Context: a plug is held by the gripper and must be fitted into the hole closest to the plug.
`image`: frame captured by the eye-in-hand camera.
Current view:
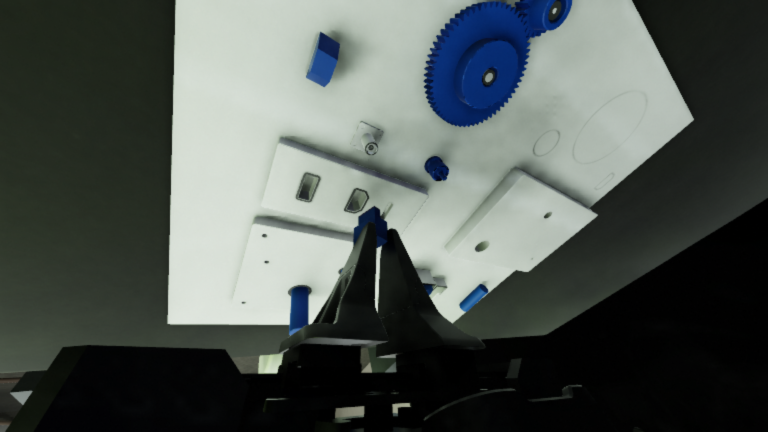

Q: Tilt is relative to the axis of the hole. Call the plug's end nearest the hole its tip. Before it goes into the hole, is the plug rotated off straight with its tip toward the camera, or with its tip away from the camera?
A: It's rotated with its tip toward the camera.
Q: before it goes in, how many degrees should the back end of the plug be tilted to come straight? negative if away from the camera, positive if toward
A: +9°
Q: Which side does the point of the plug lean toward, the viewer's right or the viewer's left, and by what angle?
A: The viewer's right, 12°
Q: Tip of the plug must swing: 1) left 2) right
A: 1
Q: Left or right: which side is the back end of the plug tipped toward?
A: Left
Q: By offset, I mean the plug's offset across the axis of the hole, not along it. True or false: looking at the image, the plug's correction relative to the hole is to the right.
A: False
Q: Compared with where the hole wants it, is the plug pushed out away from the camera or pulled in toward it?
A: Pushed out
